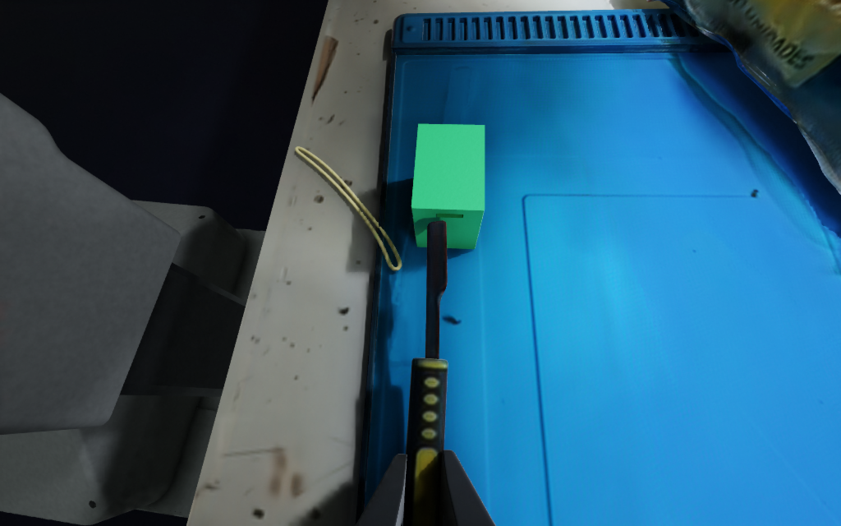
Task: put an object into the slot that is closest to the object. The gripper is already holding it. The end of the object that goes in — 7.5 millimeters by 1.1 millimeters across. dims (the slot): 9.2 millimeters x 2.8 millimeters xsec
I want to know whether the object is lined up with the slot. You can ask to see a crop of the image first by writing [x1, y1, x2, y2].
[370, 200, 510, 340]
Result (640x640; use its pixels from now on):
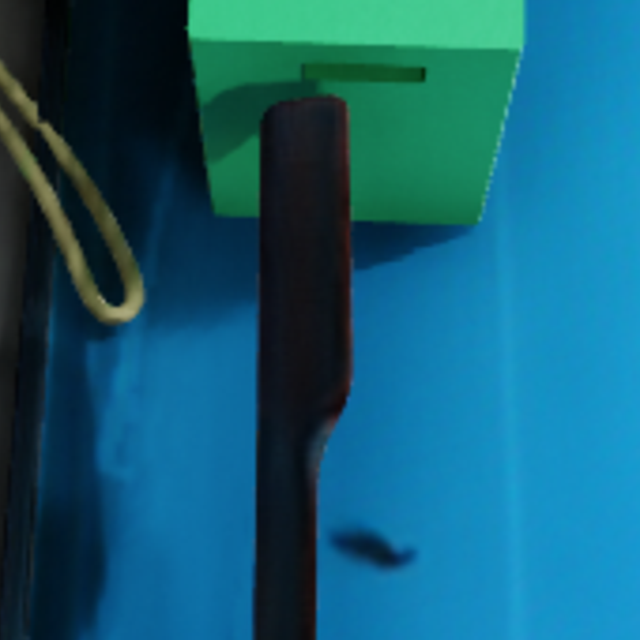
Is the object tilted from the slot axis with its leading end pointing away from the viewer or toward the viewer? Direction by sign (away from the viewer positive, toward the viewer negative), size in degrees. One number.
-8
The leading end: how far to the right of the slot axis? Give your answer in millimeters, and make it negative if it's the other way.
-3.9
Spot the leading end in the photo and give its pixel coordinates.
(308, 94)
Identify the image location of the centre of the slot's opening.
(362, 72)
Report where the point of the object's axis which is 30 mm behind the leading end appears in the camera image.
(286, 508)
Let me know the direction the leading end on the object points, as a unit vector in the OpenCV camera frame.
[0.06, -0.97, 0.22]
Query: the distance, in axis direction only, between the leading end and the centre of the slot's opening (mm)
2.3 mm
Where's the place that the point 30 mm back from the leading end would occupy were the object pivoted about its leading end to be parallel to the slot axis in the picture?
(286, 497)
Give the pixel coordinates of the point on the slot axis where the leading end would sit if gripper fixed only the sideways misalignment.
(361, 100)
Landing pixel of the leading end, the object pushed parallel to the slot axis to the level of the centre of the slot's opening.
(309, 67)
